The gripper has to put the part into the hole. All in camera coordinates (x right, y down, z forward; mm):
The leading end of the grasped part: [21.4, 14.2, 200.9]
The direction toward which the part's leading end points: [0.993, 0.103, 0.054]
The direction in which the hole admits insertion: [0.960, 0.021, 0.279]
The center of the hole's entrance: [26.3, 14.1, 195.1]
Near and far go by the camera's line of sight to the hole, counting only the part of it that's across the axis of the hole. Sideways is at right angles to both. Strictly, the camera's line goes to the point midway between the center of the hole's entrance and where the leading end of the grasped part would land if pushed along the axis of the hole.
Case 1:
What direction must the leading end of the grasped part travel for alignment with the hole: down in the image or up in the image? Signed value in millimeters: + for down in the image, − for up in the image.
0.3

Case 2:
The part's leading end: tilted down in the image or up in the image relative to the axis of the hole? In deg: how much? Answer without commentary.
6° down

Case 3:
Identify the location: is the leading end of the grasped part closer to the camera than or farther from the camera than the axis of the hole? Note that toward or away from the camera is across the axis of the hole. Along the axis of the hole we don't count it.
Farther

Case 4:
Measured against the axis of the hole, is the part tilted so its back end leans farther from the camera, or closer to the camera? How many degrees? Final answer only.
13° farther
